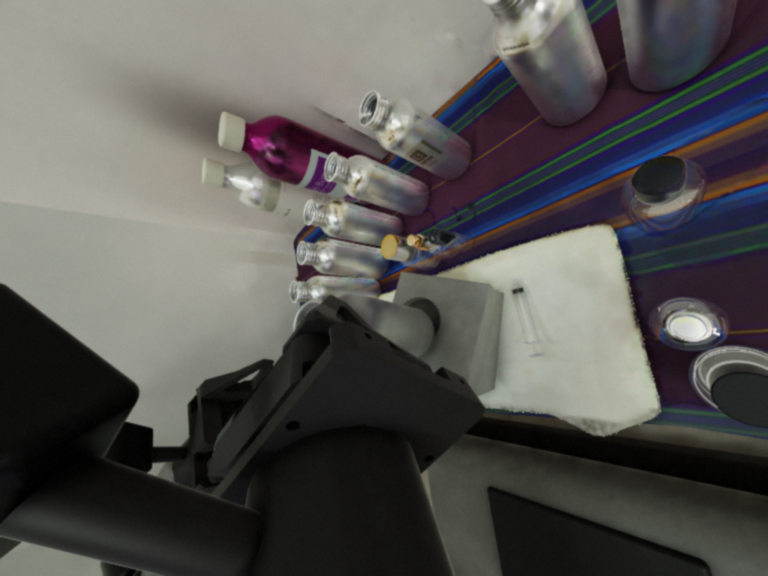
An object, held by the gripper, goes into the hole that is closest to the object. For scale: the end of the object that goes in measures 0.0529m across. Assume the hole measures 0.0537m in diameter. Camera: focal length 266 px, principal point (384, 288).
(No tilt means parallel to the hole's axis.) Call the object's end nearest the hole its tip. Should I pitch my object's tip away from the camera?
No.

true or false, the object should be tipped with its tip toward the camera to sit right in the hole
true

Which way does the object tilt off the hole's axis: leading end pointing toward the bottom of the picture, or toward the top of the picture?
Up

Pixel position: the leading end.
(412, 332)

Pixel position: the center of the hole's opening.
(417, 320)

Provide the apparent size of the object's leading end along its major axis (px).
48 px

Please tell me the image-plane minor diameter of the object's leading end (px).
43 px

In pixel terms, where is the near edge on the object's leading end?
(434, 339)

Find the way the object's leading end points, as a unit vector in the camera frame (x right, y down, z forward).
[0.50, 0.15, 0.85]

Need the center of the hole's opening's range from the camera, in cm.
30.1 cm

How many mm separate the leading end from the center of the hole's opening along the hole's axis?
4.3 mm

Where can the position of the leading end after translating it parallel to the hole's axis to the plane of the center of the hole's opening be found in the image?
(413, 332)
